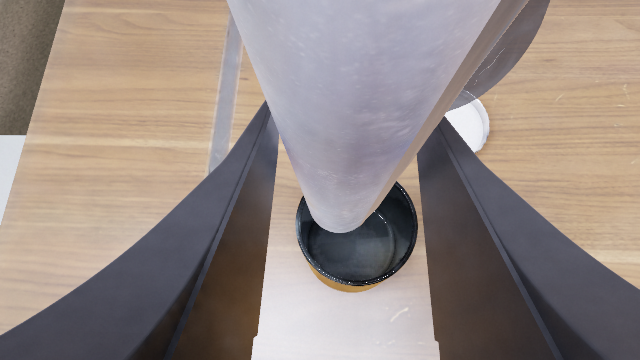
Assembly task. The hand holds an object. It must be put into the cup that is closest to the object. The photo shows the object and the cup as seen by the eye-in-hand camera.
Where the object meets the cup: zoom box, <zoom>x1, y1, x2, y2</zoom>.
<zoom>170, 50, 480, 360</zoom>
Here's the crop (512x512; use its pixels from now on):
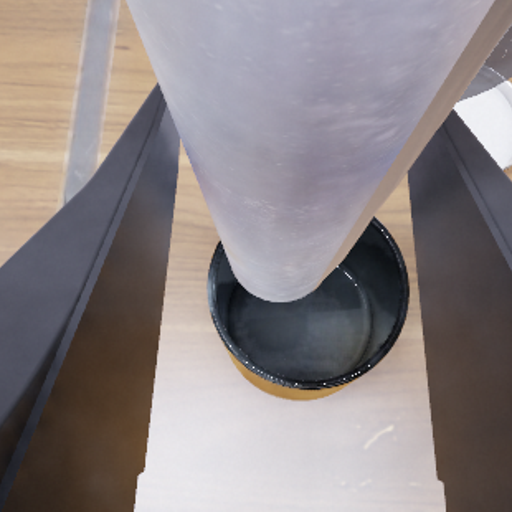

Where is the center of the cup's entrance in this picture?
(307, 284)

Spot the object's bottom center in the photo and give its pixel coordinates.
(280, 251)

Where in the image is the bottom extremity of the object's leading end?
(280, 302)

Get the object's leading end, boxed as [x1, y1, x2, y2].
[229, 201, 331, 302]

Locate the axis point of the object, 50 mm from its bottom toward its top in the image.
(283, 229)

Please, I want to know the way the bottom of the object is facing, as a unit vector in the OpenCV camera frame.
[0.03, 0.21, 0.98]

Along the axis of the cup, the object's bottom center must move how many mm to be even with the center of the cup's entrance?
Hard to tell when looking along the axis: probably 0 to 16 mm. A look from the side would help.

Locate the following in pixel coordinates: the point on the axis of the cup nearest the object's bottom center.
(309, 280)

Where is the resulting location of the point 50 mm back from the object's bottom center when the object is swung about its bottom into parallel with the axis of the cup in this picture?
(282, 216)

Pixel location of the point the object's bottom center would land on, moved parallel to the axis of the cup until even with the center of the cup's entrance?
(279, 256)

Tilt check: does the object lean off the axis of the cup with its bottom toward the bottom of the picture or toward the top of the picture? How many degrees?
Up, 5.8°

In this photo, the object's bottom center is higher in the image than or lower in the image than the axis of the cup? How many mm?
Higher, 13.5 mm

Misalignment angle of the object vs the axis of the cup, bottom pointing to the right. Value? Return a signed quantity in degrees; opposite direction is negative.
-0.3
